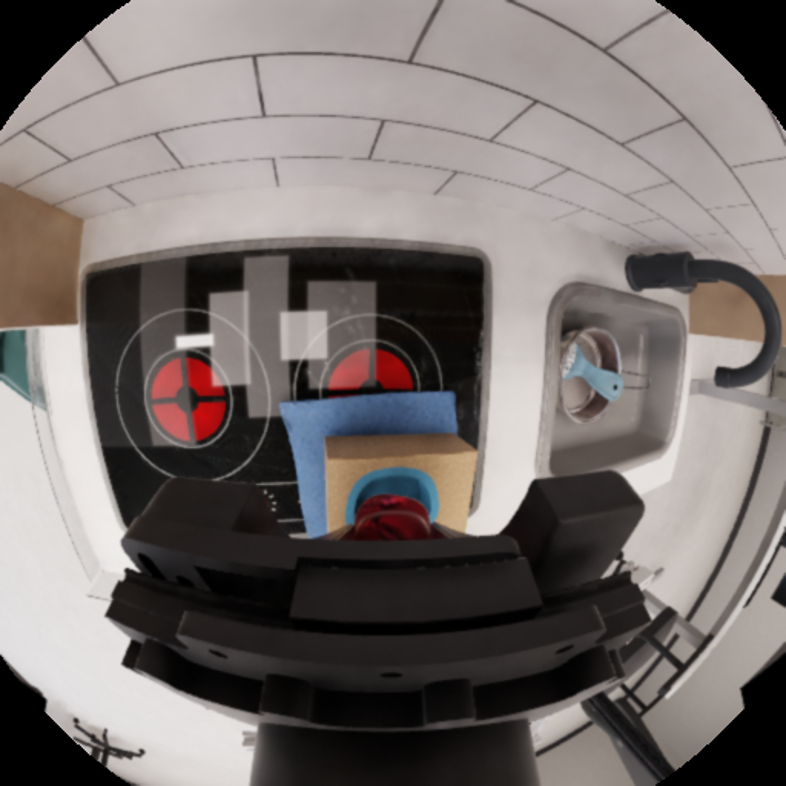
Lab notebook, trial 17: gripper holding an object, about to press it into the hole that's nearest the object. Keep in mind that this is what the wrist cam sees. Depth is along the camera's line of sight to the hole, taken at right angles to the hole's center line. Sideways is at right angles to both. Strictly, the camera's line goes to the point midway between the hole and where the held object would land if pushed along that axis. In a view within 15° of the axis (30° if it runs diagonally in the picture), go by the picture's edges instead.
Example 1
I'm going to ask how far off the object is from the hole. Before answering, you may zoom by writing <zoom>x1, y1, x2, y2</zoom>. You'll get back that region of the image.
<zoom>280, 450, 440, 610</zoom>
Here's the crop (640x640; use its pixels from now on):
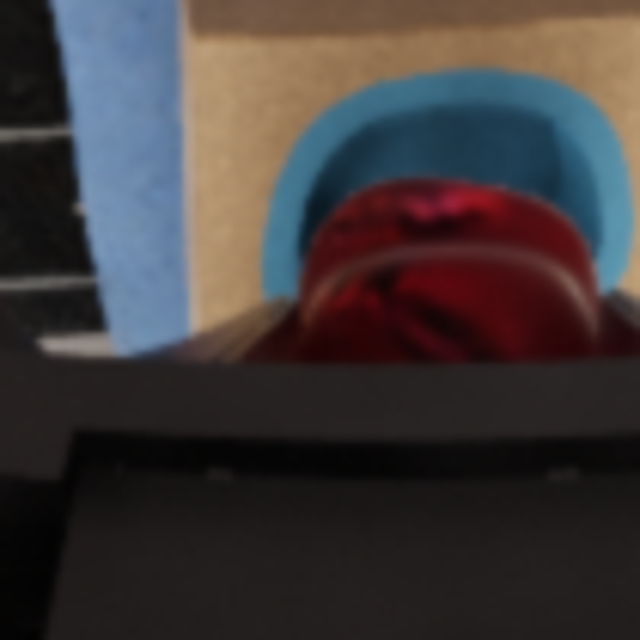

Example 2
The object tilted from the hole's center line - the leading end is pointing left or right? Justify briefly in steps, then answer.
Leading end at (444, 284)
10 mm back along its center line: (444, 333)
If it were straight, that would be at (462, 325)
The difference has a component of 19.6 px left
At about 7.81 px/mm, that's 19.6 / 7.81 = 2.5 mm
Its rear end leans asin(2.5 / 10) = 14° that way, so its leading end points right
Answer: right

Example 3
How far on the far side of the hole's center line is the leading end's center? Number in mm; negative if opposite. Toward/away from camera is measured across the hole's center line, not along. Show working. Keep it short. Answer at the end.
Leading end at (444, 284), hole at (451, 242)
Gap along the axis ≈ 5.6 mm
Pushed straight in, it lands at (434, 263)
Its miss has a component of 12.4 px away from the camera
Scale that way ≈ 5.92 px/mm
Offset = 12.4 / 5.92 = 2.1 mm
Answer: 2.1

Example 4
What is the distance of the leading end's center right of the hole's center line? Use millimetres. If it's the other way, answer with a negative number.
-3.3
